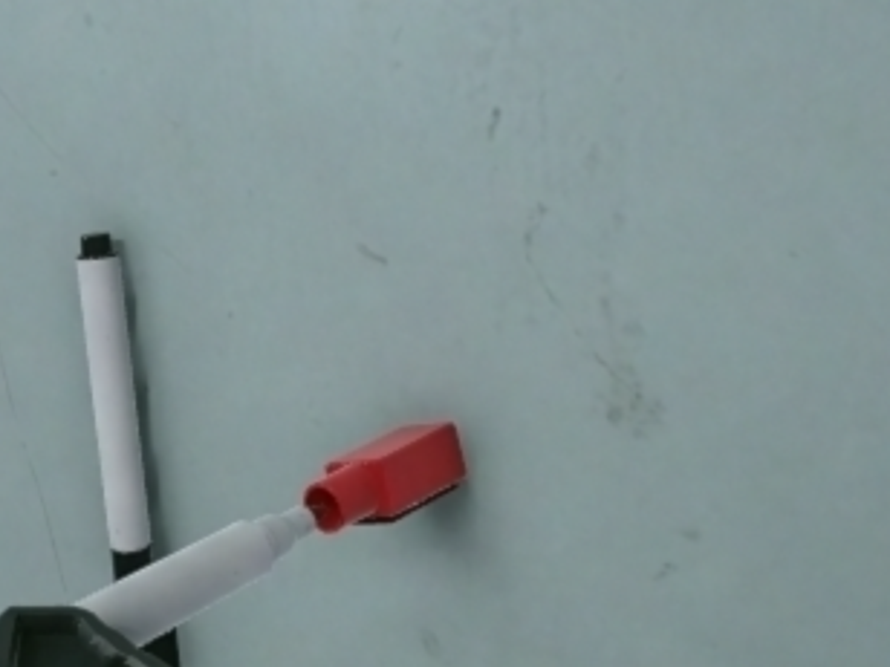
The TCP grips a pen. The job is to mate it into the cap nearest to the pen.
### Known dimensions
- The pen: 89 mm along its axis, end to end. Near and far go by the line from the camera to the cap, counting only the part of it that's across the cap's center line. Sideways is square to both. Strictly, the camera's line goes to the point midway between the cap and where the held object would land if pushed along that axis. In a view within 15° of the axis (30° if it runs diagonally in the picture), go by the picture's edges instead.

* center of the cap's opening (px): (323, 508)
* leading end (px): (324, 509)
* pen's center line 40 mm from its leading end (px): (149, 603)
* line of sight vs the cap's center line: 44.4 degrees
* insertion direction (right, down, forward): [0.64, -0.22, 0.74]
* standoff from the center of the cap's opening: 10 mm
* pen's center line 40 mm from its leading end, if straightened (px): (147, 602)
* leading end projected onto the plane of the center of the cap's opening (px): (361, 490)
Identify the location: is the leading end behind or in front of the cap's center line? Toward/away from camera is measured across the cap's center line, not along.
in front
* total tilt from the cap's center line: 0.8 degrees
